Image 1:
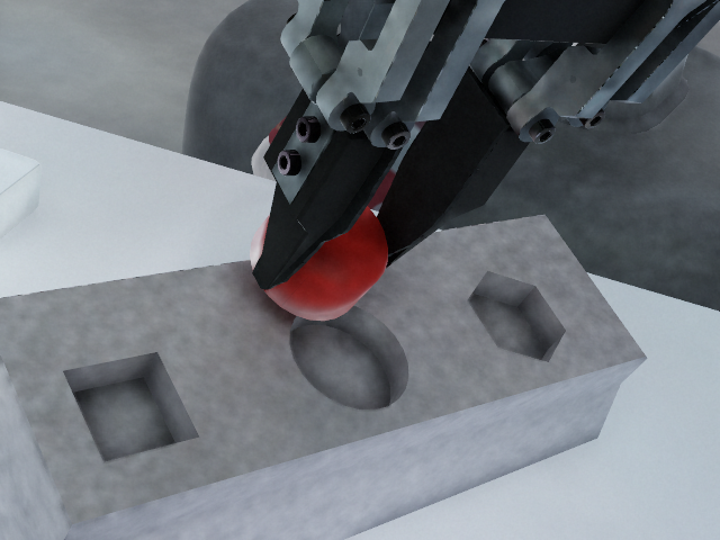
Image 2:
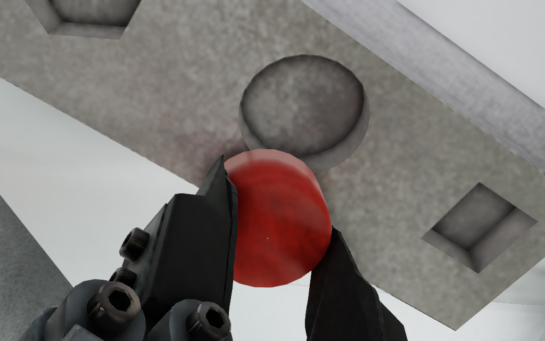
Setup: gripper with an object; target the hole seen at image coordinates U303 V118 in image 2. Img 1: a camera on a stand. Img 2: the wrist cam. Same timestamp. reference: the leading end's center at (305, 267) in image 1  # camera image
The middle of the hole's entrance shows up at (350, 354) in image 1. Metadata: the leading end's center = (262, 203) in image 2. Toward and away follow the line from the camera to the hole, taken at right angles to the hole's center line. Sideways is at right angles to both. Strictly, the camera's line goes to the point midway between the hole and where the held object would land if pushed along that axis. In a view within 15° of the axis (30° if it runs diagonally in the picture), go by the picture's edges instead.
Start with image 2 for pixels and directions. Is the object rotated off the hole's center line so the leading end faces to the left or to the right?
left

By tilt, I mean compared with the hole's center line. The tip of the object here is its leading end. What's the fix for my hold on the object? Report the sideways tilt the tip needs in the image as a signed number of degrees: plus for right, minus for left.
5°

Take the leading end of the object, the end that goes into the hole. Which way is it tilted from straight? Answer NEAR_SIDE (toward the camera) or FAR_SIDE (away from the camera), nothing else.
FAR_SIDE

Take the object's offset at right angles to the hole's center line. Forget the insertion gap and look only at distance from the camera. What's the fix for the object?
Move it toward the camera.

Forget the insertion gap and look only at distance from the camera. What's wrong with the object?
Too far from the camera.

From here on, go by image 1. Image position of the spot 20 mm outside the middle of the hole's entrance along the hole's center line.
(385, 306)

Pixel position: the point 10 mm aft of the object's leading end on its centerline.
(323, 247)

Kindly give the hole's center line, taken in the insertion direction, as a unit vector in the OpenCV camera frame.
[-0.43, 0.62, 0.66]

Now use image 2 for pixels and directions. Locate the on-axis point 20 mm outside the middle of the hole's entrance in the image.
(308, 156)

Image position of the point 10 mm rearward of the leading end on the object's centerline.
(265, 222)

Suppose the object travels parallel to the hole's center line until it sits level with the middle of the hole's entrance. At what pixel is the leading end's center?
(263, 190)

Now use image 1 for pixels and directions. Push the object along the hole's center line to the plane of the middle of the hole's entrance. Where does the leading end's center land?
(296, 282)

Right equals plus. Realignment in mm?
22 mm

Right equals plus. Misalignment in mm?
-22 mm

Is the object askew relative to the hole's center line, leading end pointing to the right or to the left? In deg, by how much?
6° left
